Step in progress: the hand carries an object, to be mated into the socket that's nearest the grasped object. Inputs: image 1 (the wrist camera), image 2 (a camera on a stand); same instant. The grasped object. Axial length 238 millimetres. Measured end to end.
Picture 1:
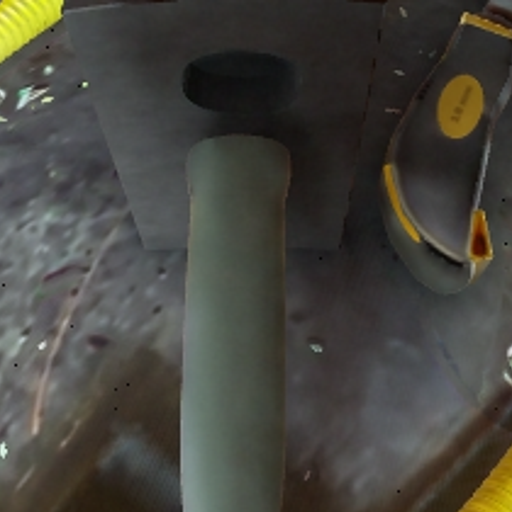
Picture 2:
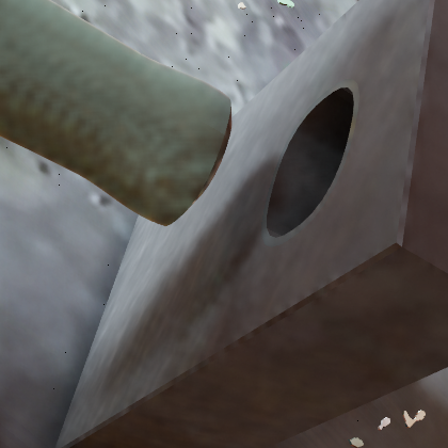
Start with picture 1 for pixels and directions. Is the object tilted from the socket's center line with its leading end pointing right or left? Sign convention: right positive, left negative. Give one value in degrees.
0
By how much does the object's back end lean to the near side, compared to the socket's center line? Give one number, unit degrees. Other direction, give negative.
0
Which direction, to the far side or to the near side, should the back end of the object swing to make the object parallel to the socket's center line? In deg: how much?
0°
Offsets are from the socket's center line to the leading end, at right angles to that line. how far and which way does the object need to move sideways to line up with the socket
0.6 mm left
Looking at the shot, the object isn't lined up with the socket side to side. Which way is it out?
Right
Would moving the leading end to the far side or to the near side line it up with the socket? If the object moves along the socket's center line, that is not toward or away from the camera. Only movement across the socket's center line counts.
Near side
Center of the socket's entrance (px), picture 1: [241, 83]
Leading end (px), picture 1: [240, 154]
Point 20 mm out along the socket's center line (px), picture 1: [238, 140]
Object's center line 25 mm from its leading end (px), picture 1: [237, 232]
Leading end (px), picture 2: [203, 165]
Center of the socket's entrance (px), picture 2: [309, 160]
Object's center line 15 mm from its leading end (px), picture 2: [124, 122]
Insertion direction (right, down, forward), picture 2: [0.76, 0.46, 0.47]
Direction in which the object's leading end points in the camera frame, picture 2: [0.76, 0.45, 0.47]
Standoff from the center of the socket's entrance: 11.7 mm
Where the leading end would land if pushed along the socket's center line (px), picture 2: [259, 197]
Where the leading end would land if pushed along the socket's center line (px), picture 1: [241, 123]
